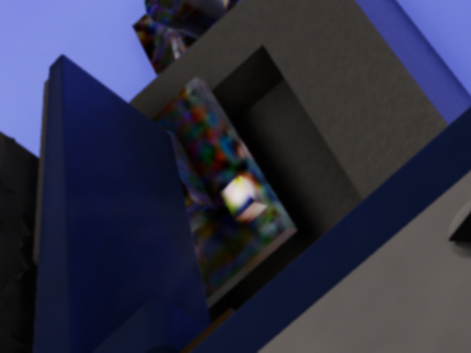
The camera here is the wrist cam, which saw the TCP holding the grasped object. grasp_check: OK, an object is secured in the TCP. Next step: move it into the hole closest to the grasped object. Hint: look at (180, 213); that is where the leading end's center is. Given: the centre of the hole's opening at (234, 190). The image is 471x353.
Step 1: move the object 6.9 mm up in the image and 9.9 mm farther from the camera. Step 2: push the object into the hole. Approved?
Not yet. That move goes the wrong way. Turn the object 2 degrees clockwise, as seen from its rear end. Shift the object 6.9 mm up in the image and 9.9 mm closer to the camera. Then slide it straight in.
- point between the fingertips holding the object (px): (73, 142)
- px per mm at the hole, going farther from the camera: 4.4
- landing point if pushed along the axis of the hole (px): (184, 214)
